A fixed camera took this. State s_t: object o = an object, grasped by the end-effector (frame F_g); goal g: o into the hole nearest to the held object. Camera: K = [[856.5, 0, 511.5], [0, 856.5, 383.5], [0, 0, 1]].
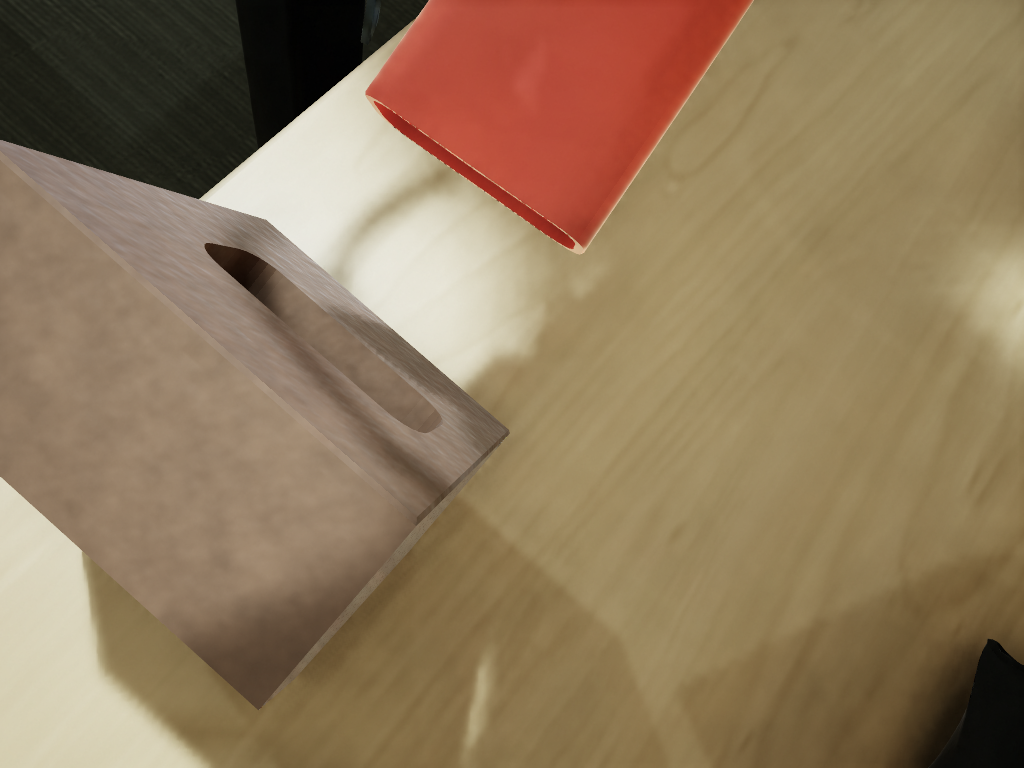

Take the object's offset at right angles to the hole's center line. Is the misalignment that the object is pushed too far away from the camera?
No

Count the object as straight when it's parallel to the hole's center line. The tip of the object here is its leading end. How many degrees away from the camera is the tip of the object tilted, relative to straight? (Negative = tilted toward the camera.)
-6°

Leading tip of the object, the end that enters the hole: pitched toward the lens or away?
Toward the lens

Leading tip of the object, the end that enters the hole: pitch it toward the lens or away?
Away

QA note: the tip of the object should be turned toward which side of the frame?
Left

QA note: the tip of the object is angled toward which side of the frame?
Right

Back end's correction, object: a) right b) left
a

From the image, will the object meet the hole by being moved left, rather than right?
Yes

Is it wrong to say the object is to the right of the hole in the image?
No

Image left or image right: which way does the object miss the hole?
Image right
